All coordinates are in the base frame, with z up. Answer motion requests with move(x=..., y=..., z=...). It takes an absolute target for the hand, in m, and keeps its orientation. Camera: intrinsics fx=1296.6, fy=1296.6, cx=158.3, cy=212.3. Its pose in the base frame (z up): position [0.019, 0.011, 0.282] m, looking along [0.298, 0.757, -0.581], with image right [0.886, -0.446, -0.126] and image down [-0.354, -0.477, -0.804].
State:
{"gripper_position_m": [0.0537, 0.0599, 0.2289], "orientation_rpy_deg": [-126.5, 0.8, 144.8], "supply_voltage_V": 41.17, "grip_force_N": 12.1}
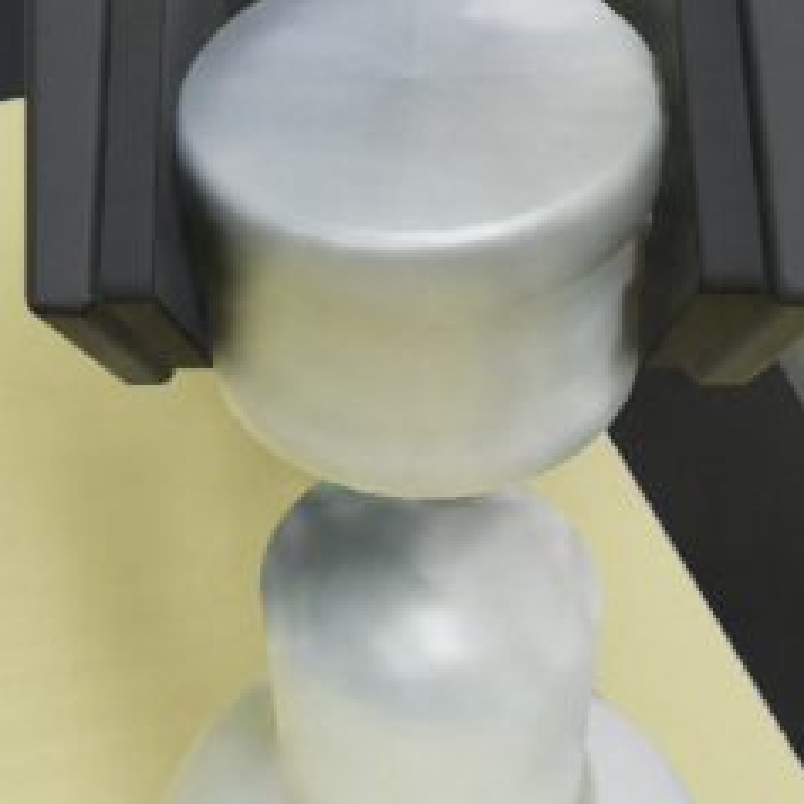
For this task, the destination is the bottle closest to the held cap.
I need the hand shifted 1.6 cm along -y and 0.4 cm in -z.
move(x=0.0537, y=0.0439, z=0.2249)
